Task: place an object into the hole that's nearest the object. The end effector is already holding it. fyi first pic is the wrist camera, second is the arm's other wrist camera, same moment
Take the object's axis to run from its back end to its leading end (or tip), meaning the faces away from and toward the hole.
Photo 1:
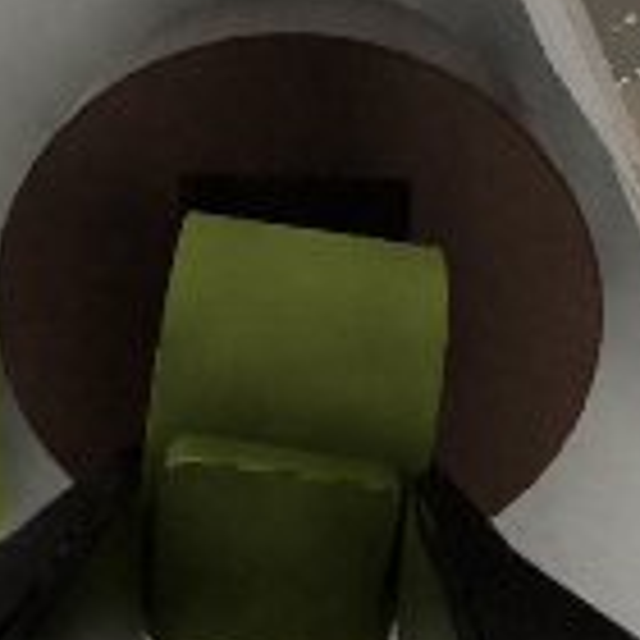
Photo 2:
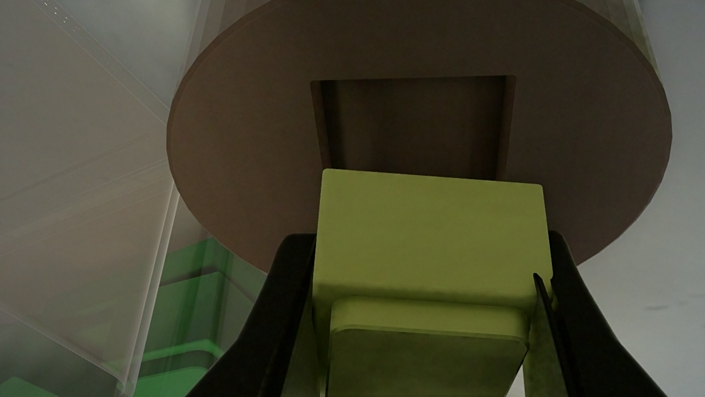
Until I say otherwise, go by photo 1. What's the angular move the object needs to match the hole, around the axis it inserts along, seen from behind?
7 degrees counterclockwise
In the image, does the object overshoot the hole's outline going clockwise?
Yes.
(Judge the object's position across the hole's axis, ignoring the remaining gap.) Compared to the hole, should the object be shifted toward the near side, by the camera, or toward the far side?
Toward the far side, 0.8 mm.
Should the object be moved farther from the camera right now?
Yes
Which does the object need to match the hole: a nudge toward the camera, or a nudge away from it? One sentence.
It needs a nudge away from the camera.
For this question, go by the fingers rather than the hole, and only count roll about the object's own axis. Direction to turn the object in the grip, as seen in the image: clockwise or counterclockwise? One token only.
counterclockwise
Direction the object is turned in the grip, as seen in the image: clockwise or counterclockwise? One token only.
clockwise
